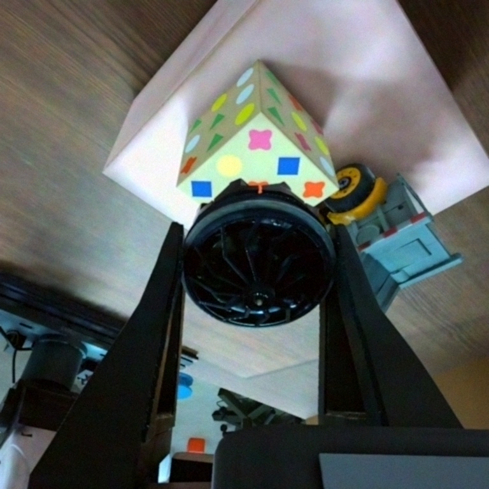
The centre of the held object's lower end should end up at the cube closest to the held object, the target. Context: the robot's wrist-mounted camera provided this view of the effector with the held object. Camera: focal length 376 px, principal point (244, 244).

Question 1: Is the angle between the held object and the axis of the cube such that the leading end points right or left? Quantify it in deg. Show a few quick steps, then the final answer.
Leading end at (257, 235)
30 mm back along its center line: (259, 285)
If it were straight, that would be at (259, 300)
The difference has a component of 1.0 px right
At about 3.16 px/mm, that's 1.0 / 3.16 = 0.3 mm
Its back end leans asin(0.3 / 30) = 1° that way, so its leading end points left
So: 1° left
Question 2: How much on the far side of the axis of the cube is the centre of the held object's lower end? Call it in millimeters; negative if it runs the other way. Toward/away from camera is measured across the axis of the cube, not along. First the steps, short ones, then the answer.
Leading end at (257, 235), cube at (257, 189)
Gap along the axis ≈ 40.2 mm
Pushed straight on, it lands at (255, 172)
Its miss has a component of 16.9 px to the near side
Scale that way ≈ 1.77 px/mm
Offset = 16.9 / 1.77 = 9.5 mm
So: -9.5
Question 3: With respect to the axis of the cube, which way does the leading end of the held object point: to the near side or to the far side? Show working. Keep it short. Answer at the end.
If it were straight, the held object would be seen about 45° from end-on
It's seen about 32° from end-on
Its back end leans 45 - 32 = 13° to the near side, so its leading end points to the far side
So: Far side
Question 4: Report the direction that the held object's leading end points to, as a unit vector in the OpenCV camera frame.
[0.00, -0.55, 0.84]
